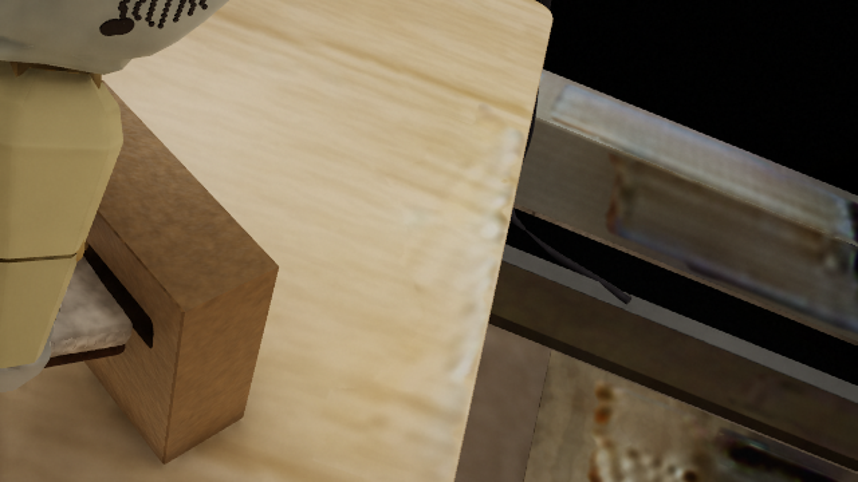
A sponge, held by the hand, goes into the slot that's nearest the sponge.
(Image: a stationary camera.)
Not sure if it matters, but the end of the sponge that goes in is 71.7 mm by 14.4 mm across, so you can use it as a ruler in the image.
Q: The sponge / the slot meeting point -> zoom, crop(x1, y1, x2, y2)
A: crop(0, 140, 250, 390)
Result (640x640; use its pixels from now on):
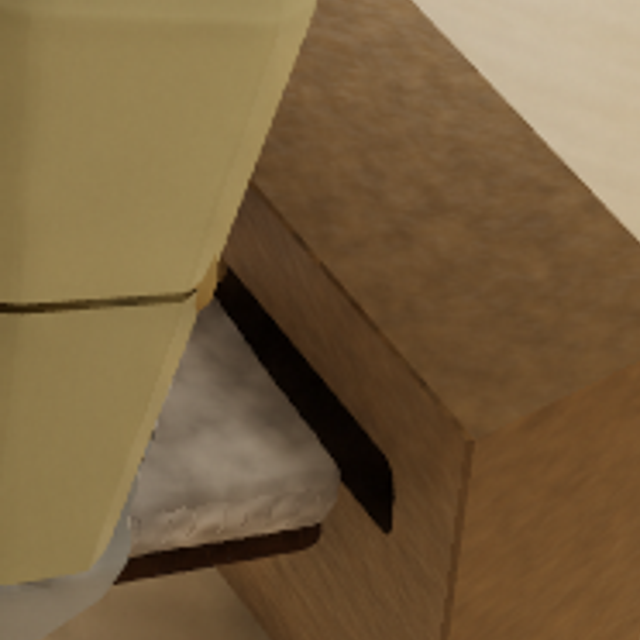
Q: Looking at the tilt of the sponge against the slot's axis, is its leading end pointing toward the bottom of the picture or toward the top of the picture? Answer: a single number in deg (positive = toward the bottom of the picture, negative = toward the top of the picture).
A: 15
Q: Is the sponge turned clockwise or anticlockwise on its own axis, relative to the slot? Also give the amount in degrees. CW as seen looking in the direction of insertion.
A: 2 deg anticlockwise
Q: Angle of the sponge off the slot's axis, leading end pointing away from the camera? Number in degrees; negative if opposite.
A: 14
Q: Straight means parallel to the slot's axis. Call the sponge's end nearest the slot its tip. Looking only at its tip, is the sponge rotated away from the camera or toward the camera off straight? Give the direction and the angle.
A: Away from the camera, 14°
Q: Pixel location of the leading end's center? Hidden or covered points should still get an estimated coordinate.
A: (223, 345)
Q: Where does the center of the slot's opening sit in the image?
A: (250, 331)
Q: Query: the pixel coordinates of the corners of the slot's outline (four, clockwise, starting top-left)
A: (116, 131), (397, 468), (390, 542), (119, 210)
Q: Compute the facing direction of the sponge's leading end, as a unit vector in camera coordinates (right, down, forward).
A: [0.59, -0.06, 0.80]
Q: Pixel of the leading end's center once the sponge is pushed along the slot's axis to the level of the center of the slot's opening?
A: (251, 333)
